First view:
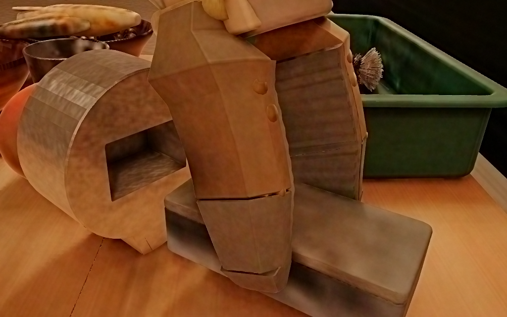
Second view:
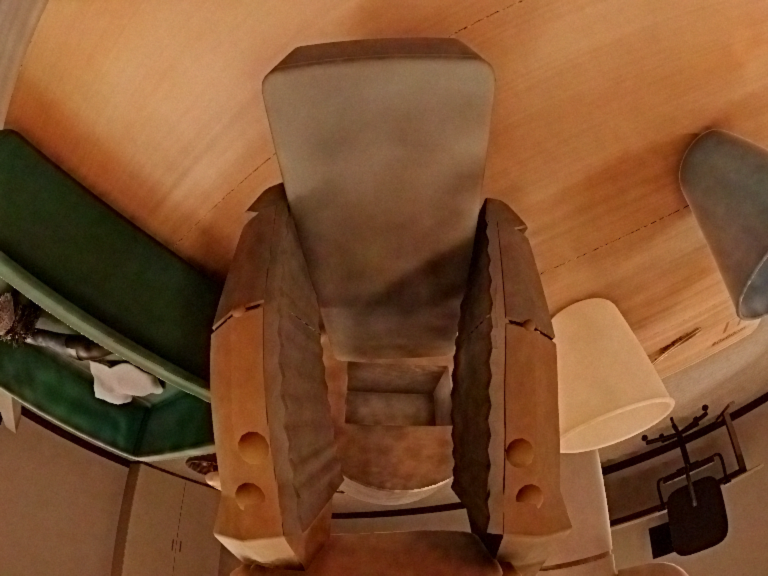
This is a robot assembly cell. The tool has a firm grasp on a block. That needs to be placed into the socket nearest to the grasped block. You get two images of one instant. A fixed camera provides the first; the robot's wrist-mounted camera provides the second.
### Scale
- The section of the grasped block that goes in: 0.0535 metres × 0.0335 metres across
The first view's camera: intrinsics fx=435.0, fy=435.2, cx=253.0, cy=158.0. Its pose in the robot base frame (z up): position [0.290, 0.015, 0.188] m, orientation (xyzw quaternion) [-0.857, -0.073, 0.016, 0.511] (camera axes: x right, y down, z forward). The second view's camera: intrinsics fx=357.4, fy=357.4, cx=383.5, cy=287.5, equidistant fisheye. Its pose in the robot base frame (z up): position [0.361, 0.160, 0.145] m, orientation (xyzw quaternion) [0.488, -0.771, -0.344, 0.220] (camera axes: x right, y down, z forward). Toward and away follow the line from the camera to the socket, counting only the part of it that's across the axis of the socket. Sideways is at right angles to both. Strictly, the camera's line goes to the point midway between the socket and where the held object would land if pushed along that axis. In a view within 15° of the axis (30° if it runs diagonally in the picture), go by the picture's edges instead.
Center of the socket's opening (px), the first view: (149, 156)
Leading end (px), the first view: (193, 200)
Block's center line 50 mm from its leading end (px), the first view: (271, 230)
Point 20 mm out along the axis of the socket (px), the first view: (173, 168)
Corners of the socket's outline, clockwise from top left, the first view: (104, 144), (184, 115), (186, 166), (111, 202)
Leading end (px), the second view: (392, 330)
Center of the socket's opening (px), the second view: (399, 393)
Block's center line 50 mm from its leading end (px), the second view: (388, 252)
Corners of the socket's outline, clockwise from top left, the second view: (347, 361), (448, 365), (454, 425), (343, 423)
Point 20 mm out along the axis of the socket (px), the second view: (405, 375)
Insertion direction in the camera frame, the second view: [-0.10, 0.66, 0.74]
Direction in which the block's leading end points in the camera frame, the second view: [0.05, 0.66, 0.75]
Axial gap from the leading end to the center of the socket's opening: 28.5 mm
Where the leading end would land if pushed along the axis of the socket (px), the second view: (386, 360)
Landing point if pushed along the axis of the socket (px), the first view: (160, 181)

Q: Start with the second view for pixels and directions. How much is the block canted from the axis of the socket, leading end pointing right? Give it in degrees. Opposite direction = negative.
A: 8.3

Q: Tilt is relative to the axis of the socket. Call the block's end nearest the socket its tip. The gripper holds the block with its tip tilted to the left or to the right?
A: The tip is tilted to the right.

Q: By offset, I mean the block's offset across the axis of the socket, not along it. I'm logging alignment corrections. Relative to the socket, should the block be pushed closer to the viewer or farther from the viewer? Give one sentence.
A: It should be pushed closer to the viewer.

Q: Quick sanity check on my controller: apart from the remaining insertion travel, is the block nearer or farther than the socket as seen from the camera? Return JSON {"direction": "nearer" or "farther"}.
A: {"direction": "farther"}

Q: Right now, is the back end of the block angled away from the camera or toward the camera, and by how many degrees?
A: Toward the camera, 2.8 degrees

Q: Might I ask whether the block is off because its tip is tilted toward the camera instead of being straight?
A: No

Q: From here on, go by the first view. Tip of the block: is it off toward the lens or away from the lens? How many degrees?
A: Toward the lens, 6.0°

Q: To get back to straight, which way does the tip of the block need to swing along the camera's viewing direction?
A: Away from the camera
